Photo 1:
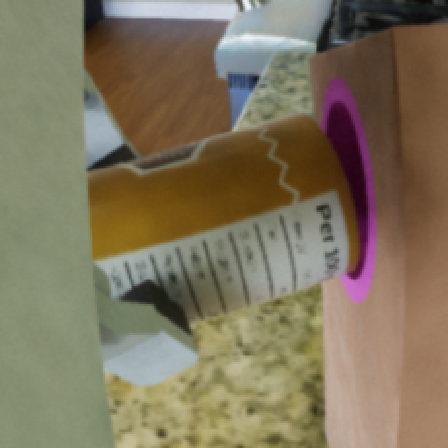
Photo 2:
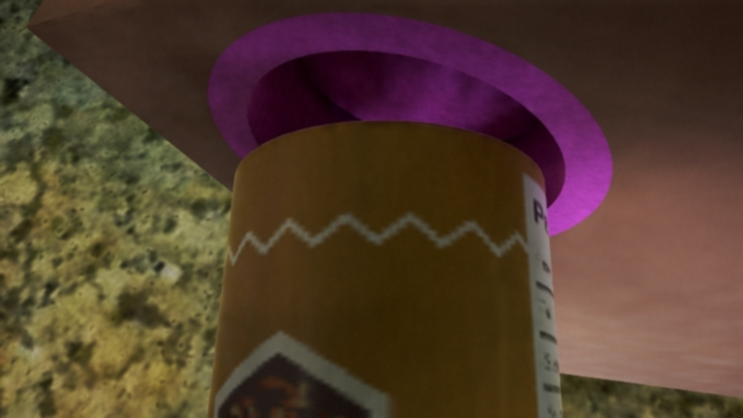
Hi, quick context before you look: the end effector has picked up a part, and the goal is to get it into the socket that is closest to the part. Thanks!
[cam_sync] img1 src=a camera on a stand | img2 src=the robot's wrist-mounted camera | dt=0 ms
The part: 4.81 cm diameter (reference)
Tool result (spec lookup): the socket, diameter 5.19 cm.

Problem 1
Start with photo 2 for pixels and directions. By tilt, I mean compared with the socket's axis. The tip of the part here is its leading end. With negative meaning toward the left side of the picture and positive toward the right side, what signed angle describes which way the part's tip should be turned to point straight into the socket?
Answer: +13.1°
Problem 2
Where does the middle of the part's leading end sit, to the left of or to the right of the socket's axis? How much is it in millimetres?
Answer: 0.5 mm left
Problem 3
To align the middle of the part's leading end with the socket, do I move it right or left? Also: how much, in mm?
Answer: 0.5 mm right
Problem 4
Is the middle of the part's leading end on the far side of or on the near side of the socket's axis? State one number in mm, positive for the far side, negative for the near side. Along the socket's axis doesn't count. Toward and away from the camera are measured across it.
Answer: 0.2
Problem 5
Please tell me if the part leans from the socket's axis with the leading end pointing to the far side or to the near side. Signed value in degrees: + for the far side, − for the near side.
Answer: -4.4
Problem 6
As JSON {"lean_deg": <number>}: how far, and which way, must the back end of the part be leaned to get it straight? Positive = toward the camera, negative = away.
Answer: {"lean_deg": 4.4}
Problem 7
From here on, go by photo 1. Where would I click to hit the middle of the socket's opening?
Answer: [343, 190]
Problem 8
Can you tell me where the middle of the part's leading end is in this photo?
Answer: [323, 192]
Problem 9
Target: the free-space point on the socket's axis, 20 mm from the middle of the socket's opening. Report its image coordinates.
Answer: [274, 197]
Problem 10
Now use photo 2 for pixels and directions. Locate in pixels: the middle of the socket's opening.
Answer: [399, 160]
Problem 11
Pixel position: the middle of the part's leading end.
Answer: [388, 190]
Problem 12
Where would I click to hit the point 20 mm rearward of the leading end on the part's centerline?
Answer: [385, 315]
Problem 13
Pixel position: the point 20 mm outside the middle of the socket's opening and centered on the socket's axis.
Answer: [369, 273]
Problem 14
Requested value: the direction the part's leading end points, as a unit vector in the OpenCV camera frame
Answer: [0.03, -0.94, 0.34]
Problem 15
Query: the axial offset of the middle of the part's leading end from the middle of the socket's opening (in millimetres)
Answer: 5.7
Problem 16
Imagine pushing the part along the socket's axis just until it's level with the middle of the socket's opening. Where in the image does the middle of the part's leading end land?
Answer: [396, 160]
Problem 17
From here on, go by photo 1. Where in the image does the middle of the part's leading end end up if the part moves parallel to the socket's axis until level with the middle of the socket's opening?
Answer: [343, 189]
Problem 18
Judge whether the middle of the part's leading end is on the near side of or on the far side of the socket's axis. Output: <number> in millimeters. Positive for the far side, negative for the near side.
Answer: 0.5
